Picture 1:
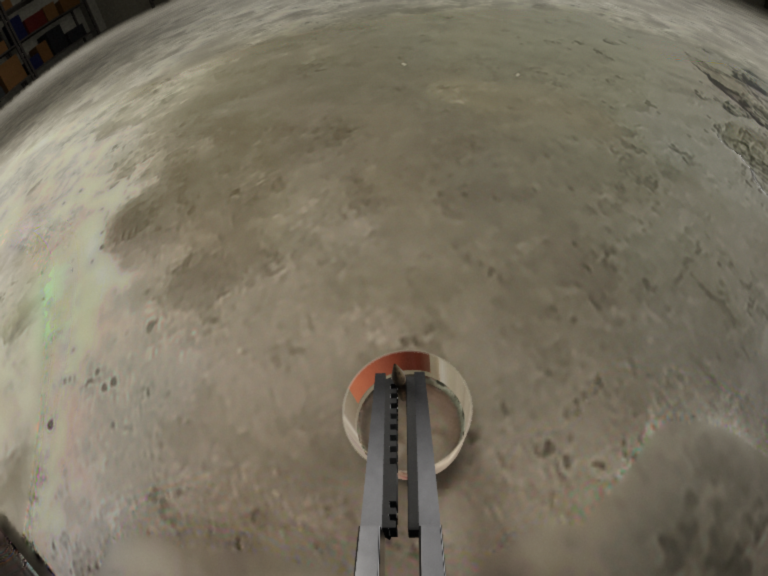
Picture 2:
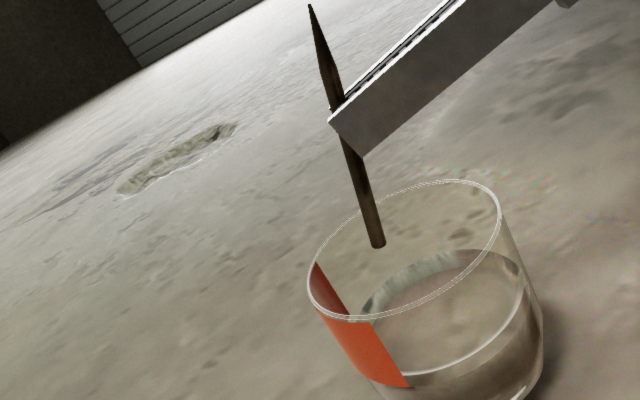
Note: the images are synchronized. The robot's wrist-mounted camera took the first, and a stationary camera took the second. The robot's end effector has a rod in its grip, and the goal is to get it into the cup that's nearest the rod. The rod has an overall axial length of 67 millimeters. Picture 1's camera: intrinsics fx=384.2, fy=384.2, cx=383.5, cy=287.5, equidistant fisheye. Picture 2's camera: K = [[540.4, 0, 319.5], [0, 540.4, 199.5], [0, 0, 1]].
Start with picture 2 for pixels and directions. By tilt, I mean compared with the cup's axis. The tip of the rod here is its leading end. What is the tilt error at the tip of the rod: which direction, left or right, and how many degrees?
Left, 12°
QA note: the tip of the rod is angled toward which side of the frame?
Left
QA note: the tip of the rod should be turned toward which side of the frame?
Right
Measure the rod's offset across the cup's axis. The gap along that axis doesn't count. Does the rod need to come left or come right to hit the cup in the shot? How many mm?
Right, 5.0 mm
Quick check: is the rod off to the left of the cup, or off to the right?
It's off to the left.
